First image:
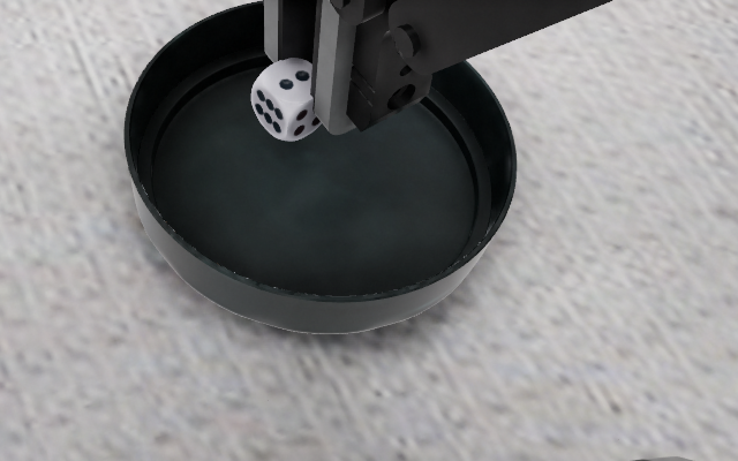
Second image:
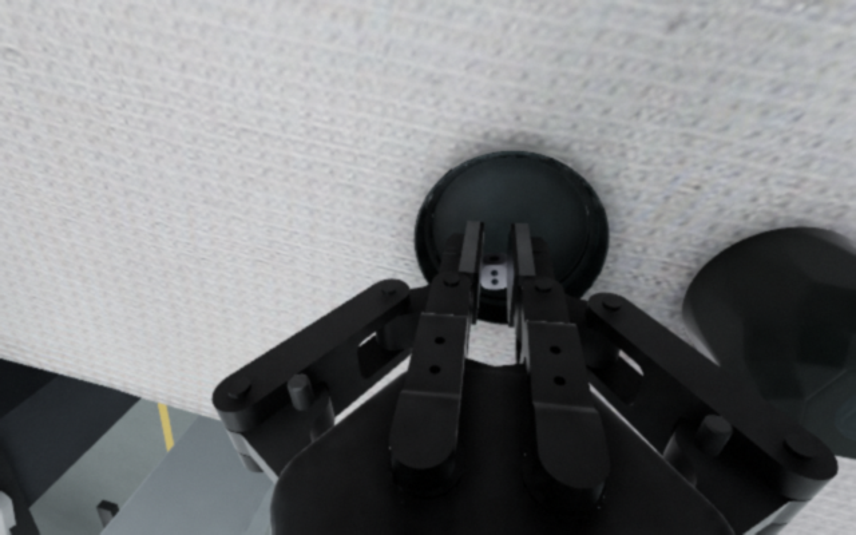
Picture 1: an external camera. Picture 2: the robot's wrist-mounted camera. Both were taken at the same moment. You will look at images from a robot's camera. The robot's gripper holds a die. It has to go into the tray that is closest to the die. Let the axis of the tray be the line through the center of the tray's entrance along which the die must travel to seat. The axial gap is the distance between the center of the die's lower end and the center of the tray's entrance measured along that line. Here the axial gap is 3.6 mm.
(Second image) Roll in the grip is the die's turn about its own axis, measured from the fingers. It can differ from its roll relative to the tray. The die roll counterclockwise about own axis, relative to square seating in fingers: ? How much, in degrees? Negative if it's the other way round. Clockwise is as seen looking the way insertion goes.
5.8
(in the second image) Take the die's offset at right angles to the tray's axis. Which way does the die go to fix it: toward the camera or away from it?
Toward the camera, 6.3 mm.
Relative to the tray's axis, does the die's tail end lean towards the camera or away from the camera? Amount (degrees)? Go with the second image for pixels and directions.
away, 0.2°
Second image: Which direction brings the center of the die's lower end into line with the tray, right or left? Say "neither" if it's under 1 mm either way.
right
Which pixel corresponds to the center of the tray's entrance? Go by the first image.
[325, 133]
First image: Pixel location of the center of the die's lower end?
[288, 118]
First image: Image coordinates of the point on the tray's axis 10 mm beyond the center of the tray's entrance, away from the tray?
[331, 101]
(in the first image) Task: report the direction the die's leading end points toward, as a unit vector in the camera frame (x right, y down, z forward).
[-0.16, 0.57, 0.81]
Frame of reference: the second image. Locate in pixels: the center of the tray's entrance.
[507, 247]
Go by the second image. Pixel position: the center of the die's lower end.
[495, 264]
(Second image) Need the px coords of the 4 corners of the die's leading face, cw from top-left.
[480, 252], [508, 251], [509, 275], [482, 276]
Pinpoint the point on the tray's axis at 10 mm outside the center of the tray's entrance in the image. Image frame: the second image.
[507, 258]
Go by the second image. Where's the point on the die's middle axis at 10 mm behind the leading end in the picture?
[494, 275]
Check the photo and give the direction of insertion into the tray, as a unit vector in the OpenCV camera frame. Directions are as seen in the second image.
[0.17, -0.48, 0.86]
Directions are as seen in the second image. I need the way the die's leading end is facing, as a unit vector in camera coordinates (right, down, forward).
[0.15, -0.48, 0.86]
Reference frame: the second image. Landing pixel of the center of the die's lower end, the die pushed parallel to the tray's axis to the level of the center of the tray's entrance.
[495, 260]
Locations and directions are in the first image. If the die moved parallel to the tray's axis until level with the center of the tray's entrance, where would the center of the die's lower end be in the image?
[286, 129]
